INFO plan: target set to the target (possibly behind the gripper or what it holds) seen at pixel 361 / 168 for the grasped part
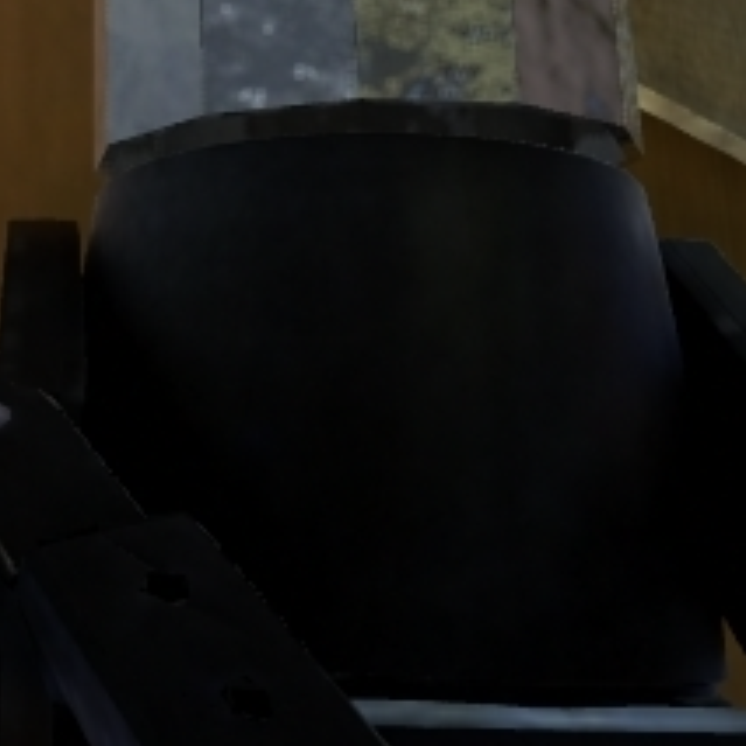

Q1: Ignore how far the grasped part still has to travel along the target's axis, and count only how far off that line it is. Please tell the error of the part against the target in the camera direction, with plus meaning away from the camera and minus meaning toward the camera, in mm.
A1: +4.4 mm

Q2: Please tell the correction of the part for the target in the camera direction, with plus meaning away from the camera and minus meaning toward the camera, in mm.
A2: -4.4 mm
